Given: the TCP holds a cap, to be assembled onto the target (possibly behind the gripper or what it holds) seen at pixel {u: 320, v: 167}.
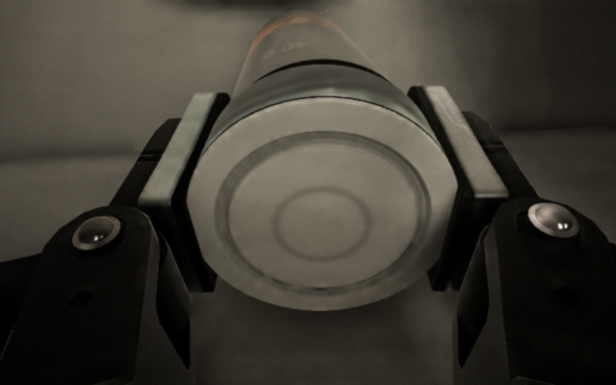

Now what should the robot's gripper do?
Tilt the cap's back end 4° right and 5° toward the camera, pivoting on its leading end. Move the cap 1 mm away from the camera. Then slide it straight on.

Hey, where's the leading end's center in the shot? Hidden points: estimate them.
(320, 178)

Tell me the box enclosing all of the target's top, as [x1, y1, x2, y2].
[215, 58, 423, 249]

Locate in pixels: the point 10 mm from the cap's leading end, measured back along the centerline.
(321, 215)

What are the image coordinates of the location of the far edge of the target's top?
(335, 247)

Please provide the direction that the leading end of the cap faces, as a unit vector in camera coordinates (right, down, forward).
[0.00, -0.59, 0.80]

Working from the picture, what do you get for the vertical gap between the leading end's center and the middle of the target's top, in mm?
7 mm

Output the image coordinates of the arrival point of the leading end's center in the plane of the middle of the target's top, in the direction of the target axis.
(317, 162)
